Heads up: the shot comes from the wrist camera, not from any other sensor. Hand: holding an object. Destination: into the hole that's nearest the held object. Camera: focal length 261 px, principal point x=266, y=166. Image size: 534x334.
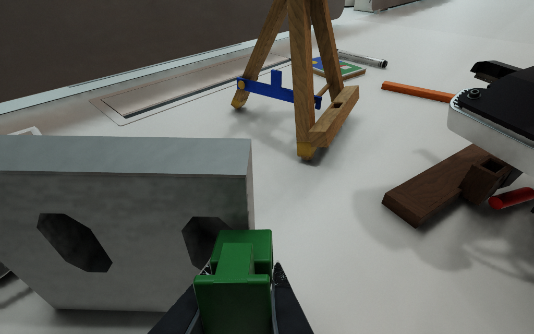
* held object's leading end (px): x=247, y=253
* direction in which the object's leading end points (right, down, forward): [0.03, -0.43, 0.90]
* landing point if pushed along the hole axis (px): x=248, y=243
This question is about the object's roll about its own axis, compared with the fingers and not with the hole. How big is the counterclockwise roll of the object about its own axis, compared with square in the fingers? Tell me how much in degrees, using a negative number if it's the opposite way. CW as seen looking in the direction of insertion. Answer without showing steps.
3
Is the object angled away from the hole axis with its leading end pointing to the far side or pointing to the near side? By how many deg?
13° to the far side
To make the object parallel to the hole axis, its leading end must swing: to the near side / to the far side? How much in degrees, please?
13° to the near side
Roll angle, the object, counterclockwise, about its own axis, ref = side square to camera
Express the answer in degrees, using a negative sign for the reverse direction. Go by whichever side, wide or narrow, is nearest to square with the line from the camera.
10
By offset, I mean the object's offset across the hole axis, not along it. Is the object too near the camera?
Yes
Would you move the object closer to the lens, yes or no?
No
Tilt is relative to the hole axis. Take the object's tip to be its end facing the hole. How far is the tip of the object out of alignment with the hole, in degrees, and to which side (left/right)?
2 degrees, right
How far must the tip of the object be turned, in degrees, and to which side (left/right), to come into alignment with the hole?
2 degrees, left
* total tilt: 13°
